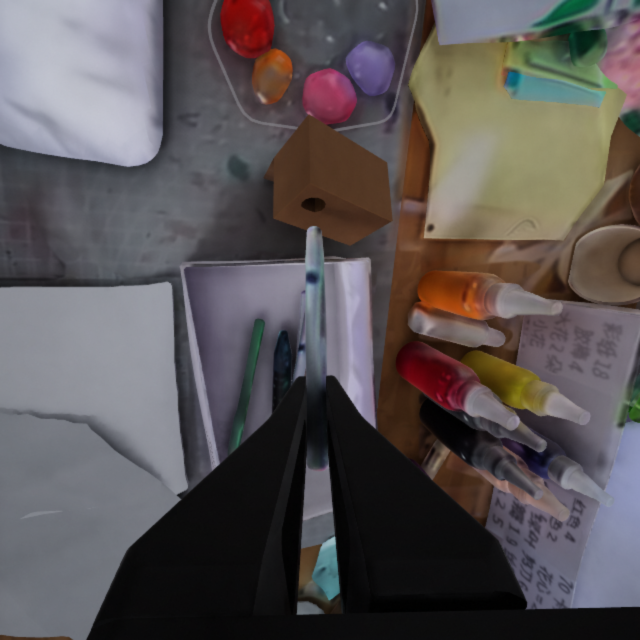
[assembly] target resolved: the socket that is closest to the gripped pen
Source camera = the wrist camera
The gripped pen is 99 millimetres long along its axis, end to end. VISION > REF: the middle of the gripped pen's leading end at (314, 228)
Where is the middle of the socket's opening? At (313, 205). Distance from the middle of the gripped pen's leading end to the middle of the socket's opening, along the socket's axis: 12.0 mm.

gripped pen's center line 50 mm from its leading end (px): (316, 336)
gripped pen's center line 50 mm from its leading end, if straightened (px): (316, 338)
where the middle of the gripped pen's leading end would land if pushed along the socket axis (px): (313, 204)
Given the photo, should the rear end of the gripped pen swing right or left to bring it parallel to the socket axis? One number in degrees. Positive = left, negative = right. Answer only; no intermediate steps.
0
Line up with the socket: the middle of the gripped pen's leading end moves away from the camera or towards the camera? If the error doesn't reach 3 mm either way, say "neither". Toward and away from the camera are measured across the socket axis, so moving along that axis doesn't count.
neither
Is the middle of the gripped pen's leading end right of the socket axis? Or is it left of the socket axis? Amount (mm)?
0 mm
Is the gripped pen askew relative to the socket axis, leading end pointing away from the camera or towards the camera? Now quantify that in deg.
away, 4°
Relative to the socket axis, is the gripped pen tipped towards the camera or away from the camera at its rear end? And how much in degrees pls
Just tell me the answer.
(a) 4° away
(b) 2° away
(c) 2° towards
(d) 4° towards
d
